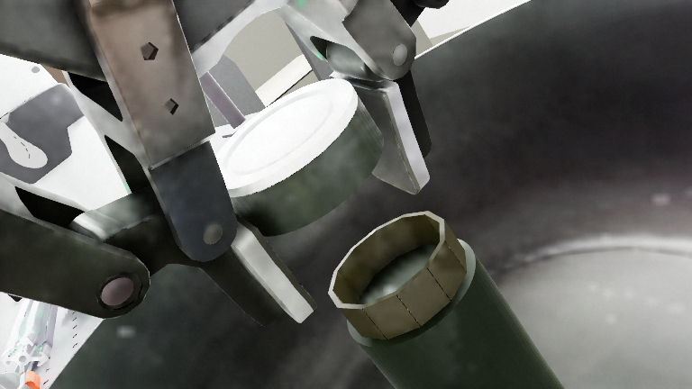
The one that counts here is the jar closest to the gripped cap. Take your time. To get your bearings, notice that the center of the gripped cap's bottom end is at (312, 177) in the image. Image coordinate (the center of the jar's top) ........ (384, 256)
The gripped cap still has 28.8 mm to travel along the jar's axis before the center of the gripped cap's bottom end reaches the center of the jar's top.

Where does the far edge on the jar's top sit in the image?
(366, 233)
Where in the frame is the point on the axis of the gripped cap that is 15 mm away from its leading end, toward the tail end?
(277, 129)
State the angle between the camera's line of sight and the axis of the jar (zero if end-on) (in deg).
62°
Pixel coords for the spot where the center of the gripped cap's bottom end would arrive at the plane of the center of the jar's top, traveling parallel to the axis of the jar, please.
(376, 260)
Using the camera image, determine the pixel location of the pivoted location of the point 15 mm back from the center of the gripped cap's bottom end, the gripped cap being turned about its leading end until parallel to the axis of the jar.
(274, 128)
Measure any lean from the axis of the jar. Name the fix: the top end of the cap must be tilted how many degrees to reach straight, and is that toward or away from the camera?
8 degrees away from the camera
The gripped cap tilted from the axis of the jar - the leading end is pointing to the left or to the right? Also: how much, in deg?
left, 1°
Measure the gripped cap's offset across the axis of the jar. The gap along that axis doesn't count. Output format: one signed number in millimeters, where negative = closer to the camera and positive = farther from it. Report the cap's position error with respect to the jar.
1.2
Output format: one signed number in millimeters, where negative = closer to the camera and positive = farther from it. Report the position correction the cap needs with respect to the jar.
-1.2
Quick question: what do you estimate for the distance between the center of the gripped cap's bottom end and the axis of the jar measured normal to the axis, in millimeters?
2.5 mm
